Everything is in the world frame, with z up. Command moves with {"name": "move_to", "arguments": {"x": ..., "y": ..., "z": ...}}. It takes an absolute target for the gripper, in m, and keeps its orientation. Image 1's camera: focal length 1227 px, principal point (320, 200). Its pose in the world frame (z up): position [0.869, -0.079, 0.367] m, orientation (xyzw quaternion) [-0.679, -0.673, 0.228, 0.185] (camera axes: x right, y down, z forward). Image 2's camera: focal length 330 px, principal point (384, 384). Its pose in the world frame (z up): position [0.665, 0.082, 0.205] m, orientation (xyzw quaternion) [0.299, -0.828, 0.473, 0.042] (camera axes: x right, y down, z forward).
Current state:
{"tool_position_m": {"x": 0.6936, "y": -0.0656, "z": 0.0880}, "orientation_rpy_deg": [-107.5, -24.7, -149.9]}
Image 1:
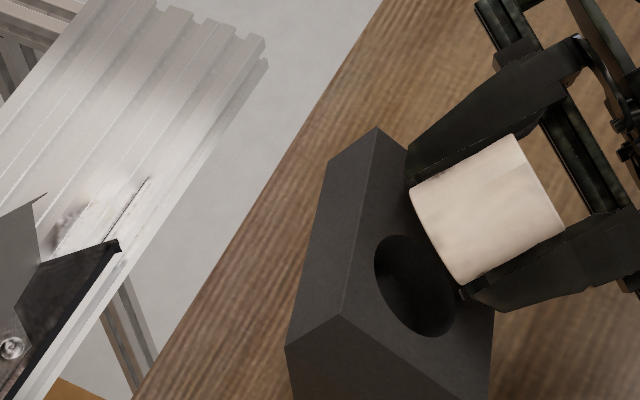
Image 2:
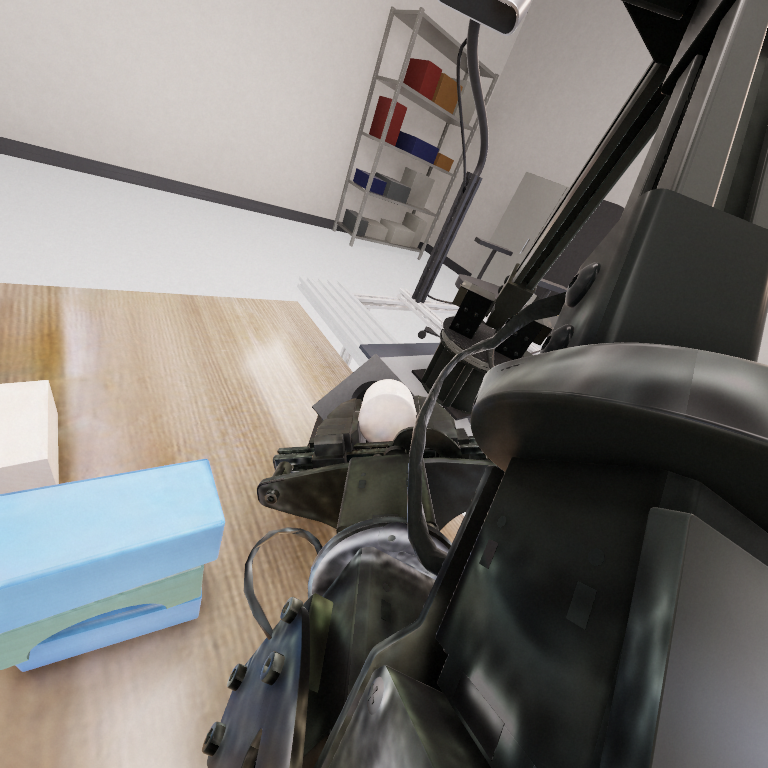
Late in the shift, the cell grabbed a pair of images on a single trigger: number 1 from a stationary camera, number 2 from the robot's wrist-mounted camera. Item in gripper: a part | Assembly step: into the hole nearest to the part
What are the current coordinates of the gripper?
{"x": 0.6936, "y": -0.0656, "z": 0.0880}
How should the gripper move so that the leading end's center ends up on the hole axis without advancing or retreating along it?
{"name": "move_to", "arguments": {"x": 0.7014, "y": -0.0630, "z": 0.0860}}
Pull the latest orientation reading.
[-107.5, -24.7, -149.9]
